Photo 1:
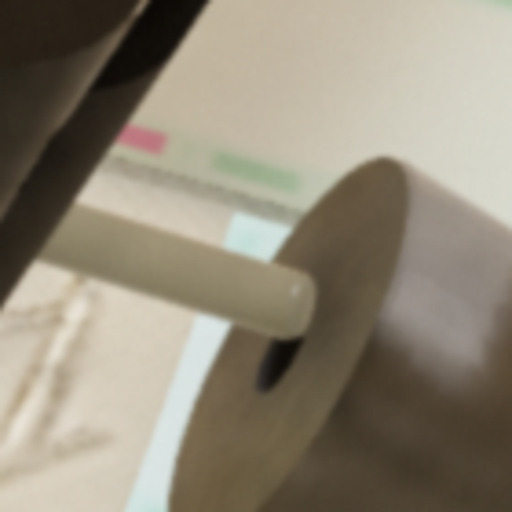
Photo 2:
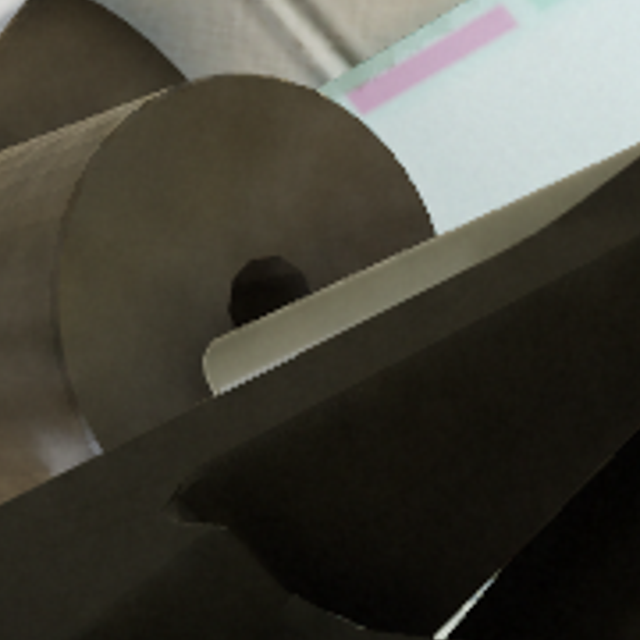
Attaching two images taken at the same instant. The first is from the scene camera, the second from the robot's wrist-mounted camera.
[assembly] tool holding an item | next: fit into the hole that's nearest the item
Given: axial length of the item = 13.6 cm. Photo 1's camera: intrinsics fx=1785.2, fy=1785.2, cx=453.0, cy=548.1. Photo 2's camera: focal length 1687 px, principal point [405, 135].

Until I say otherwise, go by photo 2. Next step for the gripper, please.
Tilt the item's rear end 15° toward the bottom of the picture and 31° to the near side, pivoting on its leading end. Move the item 4.6 mm toward the top of the picture and 6.7 mm to the far side. Then push it straight in.
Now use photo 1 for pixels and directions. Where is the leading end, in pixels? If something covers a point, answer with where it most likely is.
[304, 309]
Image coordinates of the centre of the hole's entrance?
[281, 352]
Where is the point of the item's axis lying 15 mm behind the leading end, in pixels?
[125, 253]
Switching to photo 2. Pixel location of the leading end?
[221, 377]
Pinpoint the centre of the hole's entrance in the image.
[272, 306]
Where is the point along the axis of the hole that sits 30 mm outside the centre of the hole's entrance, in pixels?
[543, 259]
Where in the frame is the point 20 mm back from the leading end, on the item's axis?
[463, 268]
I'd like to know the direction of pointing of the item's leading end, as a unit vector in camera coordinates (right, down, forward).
[-0.86, 0.42, 0.28]
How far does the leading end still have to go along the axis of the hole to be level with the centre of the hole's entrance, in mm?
2.1 mm
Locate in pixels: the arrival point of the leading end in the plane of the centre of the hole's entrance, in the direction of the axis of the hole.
[205, 379]
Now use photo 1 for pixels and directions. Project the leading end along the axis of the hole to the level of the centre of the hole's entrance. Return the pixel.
[328, 323]
